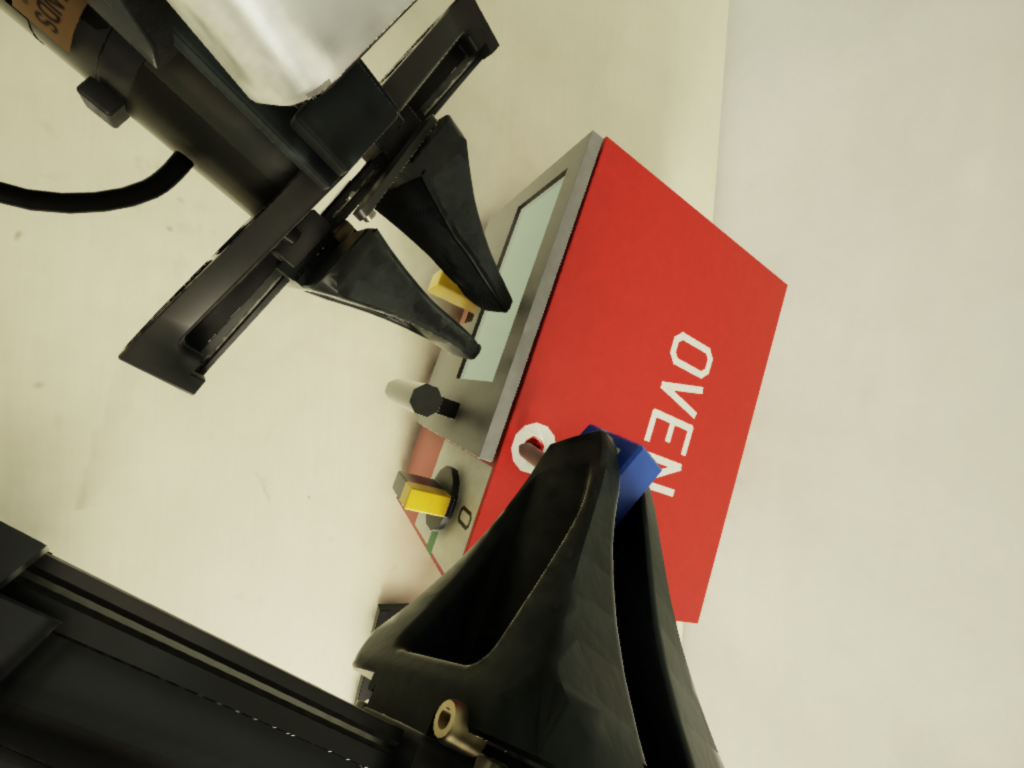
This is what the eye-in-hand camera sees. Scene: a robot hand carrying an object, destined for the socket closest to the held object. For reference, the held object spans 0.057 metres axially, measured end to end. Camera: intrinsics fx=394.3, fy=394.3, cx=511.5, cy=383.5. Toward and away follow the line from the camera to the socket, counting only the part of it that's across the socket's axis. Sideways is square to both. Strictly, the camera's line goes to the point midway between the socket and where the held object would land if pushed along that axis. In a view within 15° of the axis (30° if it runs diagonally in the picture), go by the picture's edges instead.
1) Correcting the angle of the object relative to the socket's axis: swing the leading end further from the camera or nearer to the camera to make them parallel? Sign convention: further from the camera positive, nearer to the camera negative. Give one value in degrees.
-2
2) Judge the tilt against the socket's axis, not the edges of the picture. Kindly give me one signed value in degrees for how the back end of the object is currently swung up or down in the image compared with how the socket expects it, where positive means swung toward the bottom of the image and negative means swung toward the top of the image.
+7°
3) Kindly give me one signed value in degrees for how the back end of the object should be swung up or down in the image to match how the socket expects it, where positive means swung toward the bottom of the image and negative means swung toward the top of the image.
-7°
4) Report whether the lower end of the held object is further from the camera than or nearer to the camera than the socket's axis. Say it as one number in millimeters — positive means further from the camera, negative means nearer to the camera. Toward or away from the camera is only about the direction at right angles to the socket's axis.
-7.7
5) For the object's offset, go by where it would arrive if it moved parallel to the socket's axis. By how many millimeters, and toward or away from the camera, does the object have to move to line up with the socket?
7.7 mm away from the camera.
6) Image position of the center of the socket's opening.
[534, 448]
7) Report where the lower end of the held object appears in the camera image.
[521, 446]
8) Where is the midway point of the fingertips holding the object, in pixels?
[599, 459]
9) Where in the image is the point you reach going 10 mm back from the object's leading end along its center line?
[532, 454]
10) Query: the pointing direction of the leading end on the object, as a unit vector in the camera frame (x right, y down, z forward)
[-0.37, -0.14, 0.92]
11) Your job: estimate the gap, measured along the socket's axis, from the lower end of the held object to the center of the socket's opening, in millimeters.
3.1 mm
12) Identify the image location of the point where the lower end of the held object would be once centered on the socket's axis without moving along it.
[538, 449]
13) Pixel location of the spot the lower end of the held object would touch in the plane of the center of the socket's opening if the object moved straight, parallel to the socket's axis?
[517, 445]
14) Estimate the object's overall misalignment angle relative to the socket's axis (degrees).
7 deg
